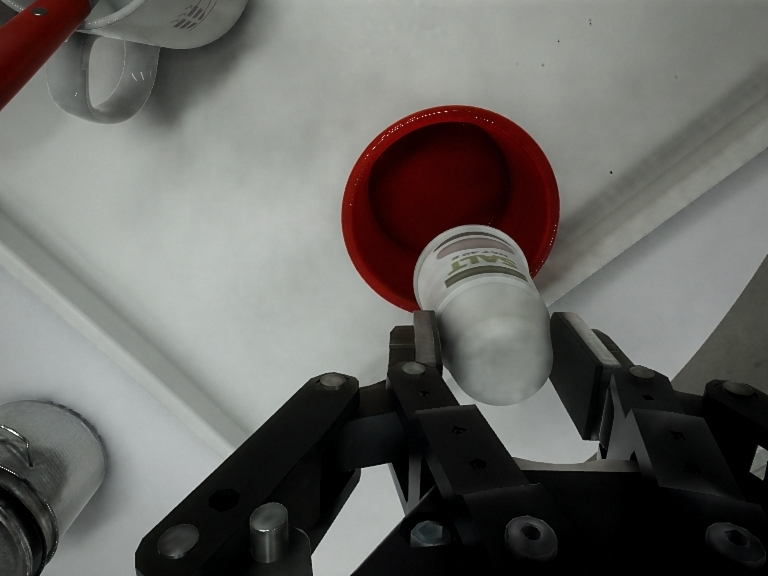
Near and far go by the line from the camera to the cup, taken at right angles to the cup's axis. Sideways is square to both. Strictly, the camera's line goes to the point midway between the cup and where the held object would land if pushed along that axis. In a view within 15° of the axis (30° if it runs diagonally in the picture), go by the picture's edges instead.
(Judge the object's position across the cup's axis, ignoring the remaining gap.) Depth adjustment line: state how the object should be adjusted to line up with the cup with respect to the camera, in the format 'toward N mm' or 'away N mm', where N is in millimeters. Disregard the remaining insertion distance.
toward 21.3 mm
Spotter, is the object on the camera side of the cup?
No
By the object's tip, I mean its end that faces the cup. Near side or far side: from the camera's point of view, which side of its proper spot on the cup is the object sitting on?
Far side
